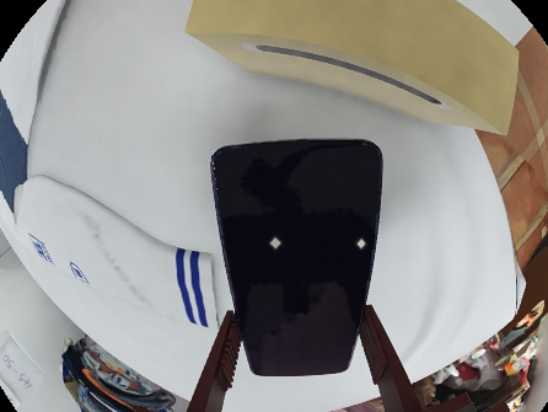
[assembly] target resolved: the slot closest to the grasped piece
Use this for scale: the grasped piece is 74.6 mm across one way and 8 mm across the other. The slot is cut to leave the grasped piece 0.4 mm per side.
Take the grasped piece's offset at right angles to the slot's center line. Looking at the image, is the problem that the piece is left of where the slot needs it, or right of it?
It's left of it.

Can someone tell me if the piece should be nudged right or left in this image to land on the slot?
It should be nudged right.

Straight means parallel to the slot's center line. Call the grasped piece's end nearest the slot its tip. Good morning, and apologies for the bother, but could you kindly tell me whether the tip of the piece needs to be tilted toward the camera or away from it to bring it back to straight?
Toward

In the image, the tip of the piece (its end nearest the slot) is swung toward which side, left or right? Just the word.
left

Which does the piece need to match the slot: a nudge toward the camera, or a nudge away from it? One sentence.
It needs a nudge toward the camera.

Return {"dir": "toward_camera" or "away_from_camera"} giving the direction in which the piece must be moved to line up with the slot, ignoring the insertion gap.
{"dir": "toward_camera"}

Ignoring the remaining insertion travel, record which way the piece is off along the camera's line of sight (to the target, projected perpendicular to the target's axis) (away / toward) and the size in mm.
Away, 5 mm
